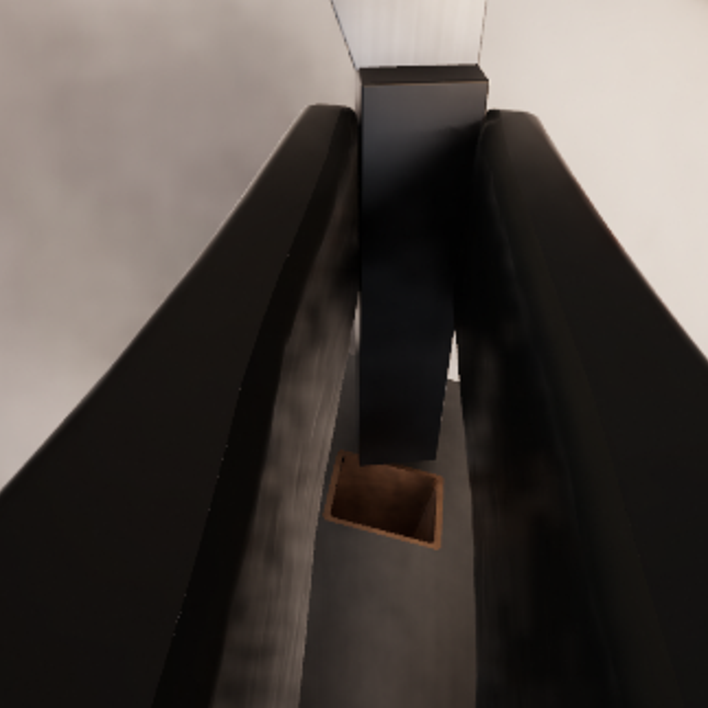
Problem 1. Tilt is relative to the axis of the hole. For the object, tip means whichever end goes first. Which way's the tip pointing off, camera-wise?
Away from the camera.
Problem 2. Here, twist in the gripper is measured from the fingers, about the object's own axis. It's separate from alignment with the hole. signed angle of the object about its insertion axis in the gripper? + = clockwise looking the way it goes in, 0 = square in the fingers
-10.0°
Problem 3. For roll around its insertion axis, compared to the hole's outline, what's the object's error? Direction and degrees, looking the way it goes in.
Counterclockwise 14.8°
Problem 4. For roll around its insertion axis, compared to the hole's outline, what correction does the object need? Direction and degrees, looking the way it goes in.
Clockwise 14.8°
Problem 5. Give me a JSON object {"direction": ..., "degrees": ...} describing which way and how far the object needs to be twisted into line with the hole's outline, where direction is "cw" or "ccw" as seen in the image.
{"direction": "cw", "degrees": 14.8}
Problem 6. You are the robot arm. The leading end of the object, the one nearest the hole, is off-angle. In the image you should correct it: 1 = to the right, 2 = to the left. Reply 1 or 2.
2
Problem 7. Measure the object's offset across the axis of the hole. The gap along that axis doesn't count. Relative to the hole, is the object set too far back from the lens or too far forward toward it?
Too far back from the lens, 8 mm.
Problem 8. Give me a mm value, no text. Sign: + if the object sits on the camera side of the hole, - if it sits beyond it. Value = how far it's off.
-8
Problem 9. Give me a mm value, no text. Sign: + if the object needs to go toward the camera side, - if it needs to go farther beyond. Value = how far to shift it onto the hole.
8
